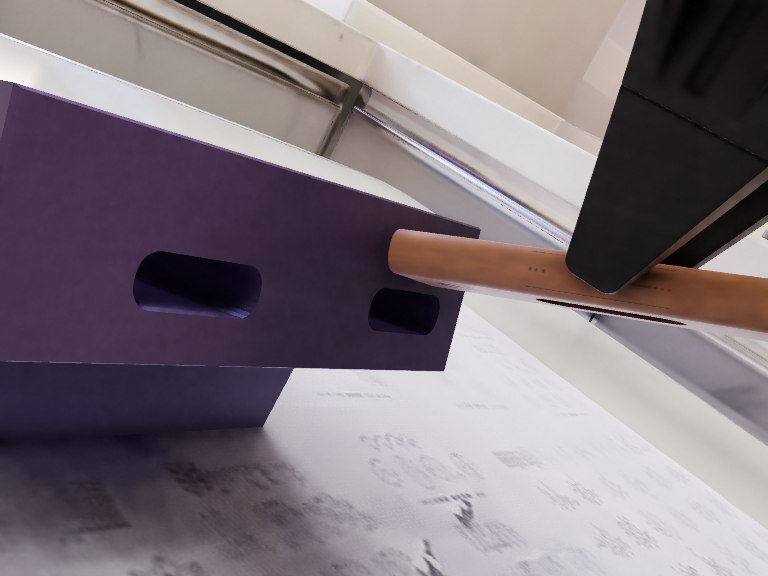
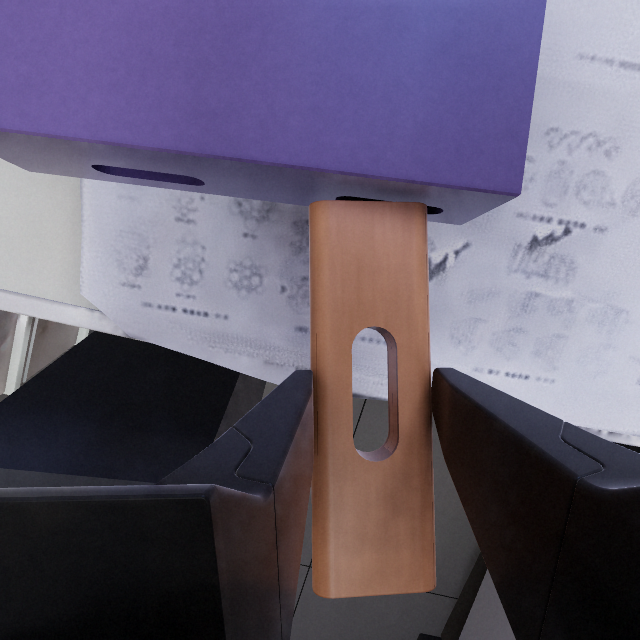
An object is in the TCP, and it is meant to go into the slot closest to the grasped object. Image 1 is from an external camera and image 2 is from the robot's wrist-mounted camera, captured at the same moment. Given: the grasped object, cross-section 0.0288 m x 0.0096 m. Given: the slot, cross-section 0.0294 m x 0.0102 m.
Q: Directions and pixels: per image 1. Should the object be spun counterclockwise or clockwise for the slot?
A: Counterclockwise

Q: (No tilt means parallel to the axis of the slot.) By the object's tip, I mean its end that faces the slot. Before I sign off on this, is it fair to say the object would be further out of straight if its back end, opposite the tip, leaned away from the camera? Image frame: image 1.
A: Yes

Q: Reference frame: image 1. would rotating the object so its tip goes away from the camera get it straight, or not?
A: yes

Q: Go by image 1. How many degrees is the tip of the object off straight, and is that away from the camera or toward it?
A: 7°, toward the camera

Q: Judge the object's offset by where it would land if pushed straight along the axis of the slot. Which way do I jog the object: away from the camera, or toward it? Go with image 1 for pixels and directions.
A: away

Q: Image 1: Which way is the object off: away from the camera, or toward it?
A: toward

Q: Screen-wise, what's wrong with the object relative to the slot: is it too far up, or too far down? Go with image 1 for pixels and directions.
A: It's too far up on the screen.

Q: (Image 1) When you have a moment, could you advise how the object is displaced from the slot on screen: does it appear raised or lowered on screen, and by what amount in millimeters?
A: Raised, 13 mm

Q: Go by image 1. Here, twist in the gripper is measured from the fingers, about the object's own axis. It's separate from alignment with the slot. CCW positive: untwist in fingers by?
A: +5°

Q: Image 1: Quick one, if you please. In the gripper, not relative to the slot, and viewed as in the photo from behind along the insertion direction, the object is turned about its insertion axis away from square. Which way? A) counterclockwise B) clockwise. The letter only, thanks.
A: B

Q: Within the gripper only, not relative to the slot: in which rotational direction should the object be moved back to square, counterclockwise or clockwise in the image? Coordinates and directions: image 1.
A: Counterclockwise

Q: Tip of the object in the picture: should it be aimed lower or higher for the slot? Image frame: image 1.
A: higher
